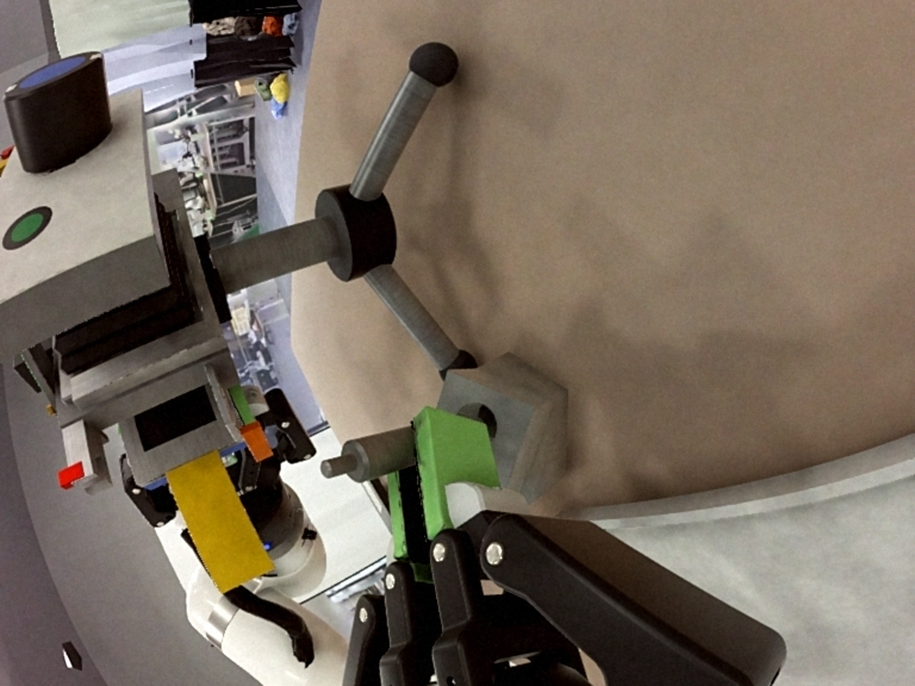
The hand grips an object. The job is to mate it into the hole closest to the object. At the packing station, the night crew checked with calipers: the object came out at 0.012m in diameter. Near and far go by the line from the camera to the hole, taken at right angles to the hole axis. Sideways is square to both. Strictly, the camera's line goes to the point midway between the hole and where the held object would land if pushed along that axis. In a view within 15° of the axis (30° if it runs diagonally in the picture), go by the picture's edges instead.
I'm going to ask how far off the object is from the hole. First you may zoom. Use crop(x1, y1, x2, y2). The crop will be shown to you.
crop(420, 350, 540, 470)
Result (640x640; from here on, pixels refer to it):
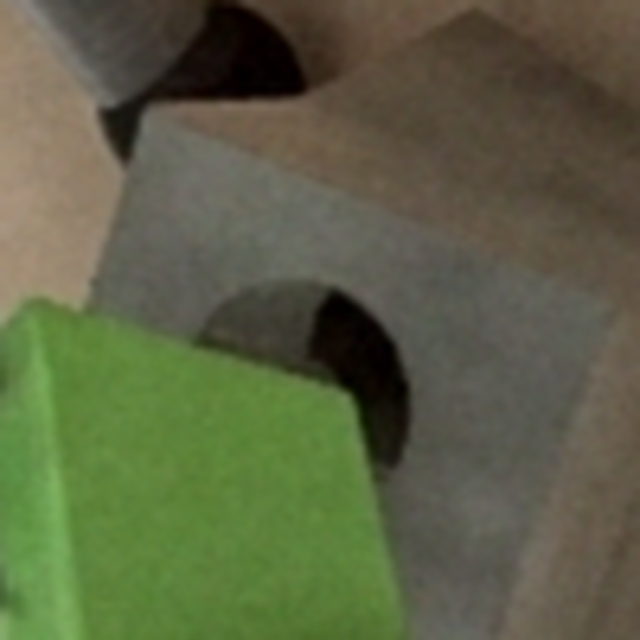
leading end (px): (317, 393)
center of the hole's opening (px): (294, 401)
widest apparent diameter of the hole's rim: 249 px
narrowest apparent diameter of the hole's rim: 224 px
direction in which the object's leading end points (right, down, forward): [0.60, -0.02, 0.80]
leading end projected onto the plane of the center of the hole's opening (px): (328, 389)
